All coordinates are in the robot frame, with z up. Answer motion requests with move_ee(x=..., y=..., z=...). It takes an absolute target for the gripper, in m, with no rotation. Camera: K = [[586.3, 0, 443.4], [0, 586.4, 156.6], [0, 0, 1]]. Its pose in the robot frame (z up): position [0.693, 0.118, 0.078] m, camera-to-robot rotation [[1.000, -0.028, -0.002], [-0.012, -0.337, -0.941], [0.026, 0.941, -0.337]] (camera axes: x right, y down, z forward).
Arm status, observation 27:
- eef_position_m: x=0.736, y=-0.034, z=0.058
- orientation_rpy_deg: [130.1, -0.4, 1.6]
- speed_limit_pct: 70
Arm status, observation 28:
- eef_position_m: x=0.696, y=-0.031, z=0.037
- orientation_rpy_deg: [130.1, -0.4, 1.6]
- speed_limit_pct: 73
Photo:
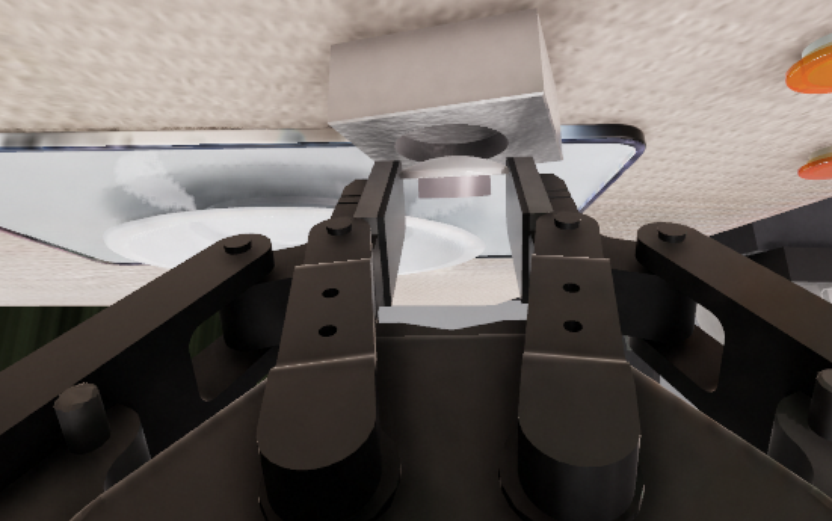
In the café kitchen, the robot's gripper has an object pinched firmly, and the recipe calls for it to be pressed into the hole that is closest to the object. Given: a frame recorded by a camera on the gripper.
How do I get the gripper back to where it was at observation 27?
move_ee(x=0.736, y=-0.034, z=0.058)

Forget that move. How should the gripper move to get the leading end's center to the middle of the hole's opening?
move_ee(x=0.696, y=-0.032, z=0.034)
